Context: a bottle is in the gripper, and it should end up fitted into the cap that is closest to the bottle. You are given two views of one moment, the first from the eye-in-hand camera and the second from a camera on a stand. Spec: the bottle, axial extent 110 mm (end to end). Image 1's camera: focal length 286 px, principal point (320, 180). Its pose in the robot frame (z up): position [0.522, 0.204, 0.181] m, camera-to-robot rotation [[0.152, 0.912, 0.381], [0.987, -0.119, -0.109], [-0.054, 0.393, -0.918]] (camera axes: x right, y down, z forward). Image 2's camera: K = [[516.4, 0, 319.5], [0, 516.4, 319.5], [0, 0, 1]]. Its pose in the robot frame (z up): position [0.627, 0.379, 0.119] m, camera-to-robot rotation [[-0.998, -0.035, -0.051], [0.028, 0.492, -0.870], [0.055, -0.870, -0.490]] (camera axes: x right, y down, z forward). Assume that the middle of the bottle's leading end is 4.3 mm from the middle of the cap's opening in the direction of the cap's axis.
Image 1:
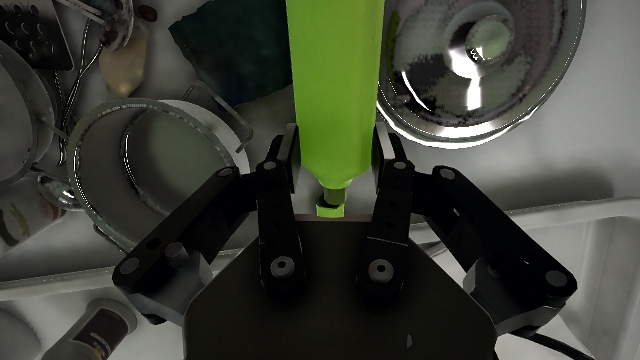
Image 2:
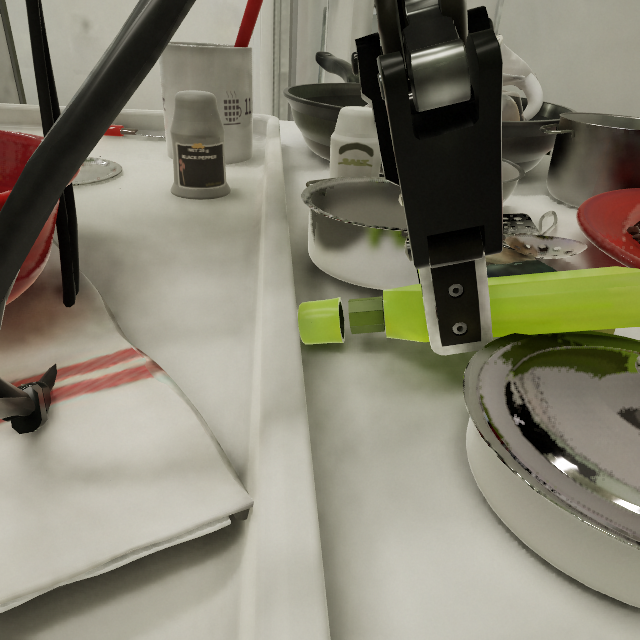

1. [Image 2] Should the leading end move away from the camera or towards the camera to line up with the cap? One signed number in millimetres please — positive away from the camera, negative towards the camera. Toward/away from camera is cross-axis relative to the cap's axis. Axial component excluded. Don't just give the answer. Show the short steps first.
Image 2: leading end at (350, 316), cap at (341, 320)
Image 1: leading end at (335, 198), cap at (330, 200)
Let g be the gap along the axis, d the offset away from image 2's camera, and s the offset downward in image 2
s ≈ -1.1 mm
In image 2 it looks 3.7 mm out along the axis: 0.99 g + 0.12 d = 3.7
In image 1 it looks 3.5 mm across the axis (right is positive): -0.86 d + 0.5 s = 3.5
Solving: g = 4.3 mm, d = -4.7 mm
Answer: +4.7
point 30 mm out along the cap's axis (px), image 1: (329, 161)
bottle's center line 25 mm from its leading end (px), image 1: (335, 164)
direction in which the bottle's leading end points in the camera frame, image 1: [0.04, 0.82, 0.57]
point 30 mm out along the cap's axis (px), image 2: (413, 313)
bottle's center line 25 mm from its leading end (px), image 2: (411, 311)
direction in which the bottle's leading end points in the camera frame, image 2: [-0.98, 0.08, 0.16]
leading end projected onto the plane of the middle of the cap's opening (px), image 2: (340, 317)
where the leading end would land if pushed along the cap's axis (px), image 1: (335, 203)
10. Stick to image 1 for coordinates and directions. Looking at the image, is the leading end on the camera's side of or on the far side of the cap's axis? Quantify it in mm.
3.3 mm to the camera's side
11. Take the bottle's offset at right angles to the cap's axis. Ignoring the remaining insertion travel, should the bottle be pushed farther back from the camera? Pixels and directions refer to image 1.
Yes.
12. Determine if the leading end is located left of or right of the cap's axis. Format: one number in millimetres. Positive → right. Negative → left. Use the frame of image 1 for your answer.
+3.5
